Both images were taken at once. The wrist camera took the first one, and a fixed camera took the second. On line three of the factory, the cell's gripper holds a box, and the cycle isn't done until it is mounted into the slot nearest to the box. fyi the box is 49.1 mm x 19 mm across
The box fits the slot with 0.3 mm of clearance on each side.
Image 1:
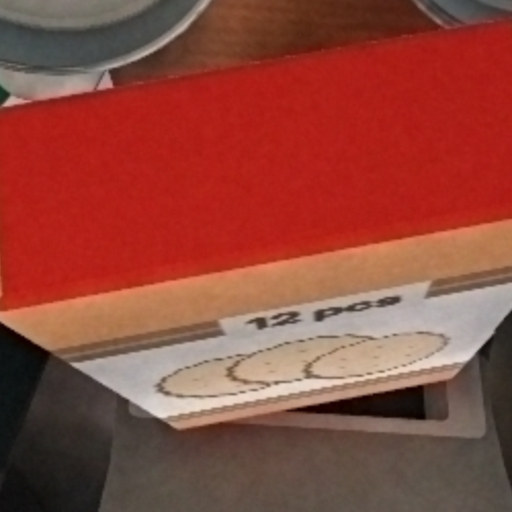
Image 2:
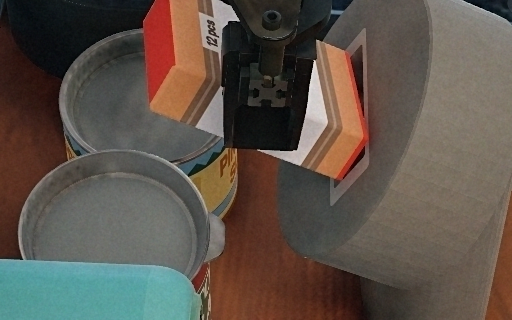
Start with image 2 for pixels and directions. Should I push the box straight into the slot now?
No. Twist the box 14 degrees clockwise, as seen from its back end. Then slide it straight in.
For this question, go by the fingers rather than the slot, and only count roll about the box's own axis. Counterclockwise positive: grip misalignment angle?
+8°
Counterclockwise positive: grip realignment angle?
-8°
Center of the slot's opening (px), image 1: (303, 354)
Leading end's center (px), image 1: (302, 351)
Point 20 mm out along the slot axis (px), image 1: (299, 324)
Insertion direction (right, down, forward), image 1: [0.05, 0.40, 0.92]
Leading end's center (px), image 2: (345, 115)
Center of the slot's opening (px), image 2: (348, 115)
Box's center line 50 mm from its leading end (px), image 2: (215, 65)
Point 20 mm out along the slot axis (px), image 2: (296, 95)
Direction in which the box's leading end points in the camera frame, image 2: [0.87, 0.32, 0.38]
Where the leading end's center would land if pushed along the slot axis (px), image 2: (347, 116)
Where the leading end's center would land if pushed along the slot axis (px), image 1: (302, 352)
